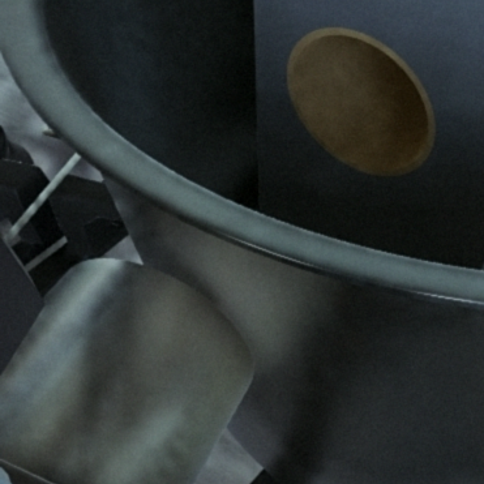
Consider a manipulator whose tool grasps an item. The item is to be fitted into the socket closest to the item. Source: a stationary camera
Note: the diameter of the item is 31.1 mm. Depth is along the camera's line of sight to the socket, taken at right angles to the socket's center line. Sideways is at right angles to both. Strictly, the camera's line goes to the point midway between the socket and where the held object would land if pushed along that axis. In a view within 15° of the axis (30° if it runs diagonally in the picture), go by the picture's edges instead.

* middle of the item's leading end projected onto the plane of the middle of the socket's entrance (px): x=368, y=107

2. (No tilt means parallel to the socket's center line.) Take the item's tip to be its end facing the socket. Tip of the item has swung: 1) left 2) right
1
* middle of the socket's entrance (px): x=358, y=107
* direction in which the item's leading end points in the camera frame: [0.27, -0.65, 0.71]

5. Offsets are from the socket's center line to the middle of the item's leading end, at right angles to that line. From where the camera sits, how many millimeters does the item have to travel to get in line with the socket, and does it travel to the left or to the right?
1.4 mm, to the left
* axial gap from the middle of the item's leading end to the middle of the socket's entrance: 64.5 mm
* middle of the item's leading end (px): x=159, y=334

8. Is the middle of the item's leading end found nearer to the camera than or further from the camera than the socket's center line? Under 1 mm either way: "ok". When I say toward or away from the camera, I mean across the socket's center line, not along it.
nearer

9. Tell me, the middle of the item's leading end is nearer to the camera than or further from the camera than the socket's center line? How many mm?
nearer, 2.2 mm
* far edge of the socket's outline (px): x=325, y=143

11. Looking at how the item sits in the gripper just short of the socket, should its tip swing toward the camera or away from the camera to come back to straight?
Its tip should swing 10° toward the camera.
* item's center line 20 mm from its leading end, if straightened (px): x=56, y=446
